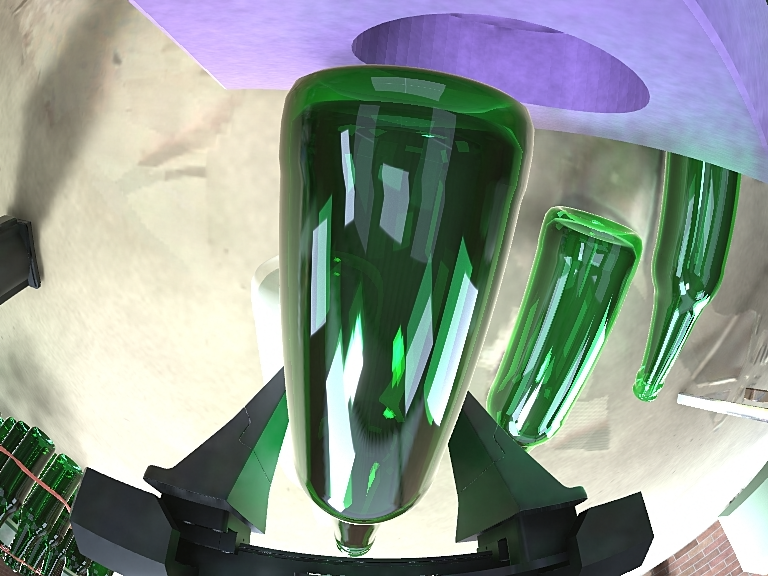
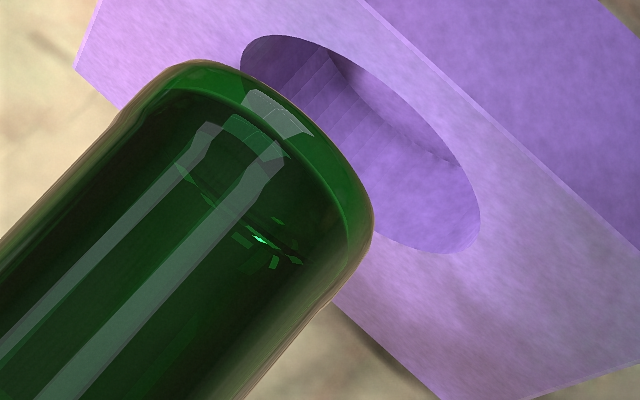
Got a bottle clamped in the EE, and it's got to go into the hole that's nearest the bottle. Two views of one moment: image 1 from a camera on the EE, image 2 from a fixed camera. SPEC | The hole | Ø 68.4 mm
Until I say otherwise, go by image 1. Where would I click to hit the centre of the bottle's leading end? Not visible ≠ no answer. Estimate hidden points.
(412, 88)
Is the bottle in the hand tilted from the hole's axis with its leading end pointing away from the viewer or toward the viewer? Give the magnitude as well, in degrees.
0 degrees
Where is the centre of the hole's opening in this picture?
(500, 73)
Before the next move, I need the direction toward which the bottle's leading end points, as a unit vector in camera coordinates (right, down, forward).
[0.11, -0.90, -0.43]
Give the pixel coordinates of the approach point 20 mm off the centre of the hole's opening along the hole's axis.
(489, 153)
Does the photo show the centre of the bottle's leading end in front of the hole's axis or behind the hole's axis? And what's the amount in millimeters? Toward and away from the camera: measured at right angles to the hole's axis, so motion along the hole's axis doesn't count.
Behind, 10.5 mm
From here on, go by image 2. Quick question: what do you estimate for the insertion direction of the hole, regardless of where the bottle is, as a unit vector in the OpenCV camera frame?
[0.61, -0.70, 0.38]
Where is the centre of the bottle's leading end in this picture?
(277, 149)
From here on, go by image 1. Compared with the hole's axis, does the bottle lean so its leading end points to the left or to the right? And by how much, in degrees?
0 degrees
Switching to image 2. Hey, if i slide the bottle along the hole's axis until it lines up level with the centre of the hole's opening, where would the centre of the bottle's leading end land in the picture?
(291, 134)
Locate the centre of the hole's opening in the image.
(356, 148)
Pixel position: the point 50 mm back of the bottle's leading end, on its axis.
(140, 301)
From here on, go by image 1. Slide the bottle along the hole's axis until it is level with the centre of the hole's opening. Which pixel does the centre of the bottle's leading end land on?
(415, 70)
